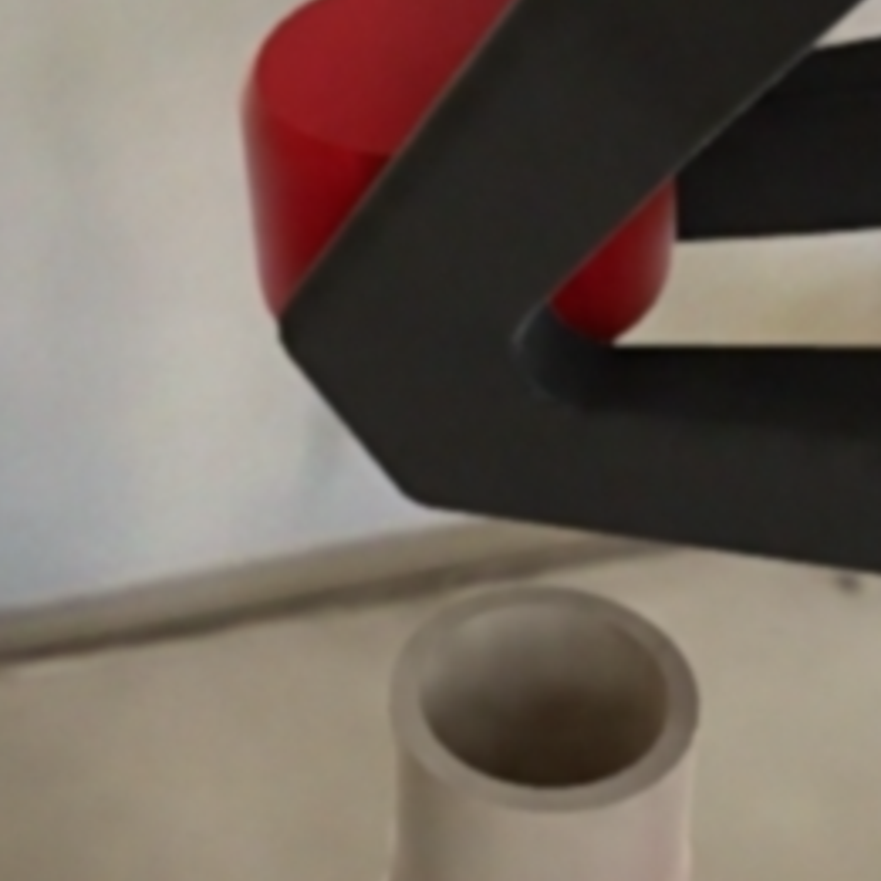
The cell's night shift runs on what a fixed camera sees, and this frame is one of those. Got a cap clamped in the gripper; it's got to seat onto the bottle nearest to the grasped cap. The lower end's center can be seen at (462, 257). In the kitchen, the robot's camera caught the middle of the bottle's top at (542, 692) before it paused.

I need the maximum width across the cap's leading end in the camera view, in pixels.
417 px
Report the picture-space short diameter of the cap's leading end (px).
239 px
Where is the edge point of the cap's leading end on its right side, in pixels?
(674, 250)
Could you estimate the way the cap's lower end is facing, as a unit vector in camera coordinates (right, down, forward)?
[0.13, 0.79, 0.60]
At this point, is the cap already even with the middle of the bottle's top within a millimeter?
no
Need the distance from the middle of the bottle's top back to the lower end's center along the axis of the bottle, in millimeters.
33.6 mm
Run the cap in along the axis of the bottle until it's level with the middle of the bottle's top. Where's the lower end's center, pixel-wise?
(463, 647)
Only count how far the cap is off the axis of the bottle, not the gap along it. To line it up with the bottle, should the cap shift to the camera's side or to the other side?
the camera's side
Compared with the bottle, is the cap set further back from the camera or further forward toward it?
Further back
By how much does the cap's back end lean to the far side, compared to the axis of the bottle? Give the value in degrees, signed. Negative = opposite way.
-1
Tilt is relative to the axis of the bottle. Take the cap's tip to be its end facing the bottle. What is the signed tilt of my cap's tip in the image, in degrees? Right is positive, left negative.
3°
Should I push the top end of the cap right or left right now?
Right
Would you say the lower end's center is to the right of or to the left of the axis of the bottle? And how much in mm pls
left, 5.5 mm
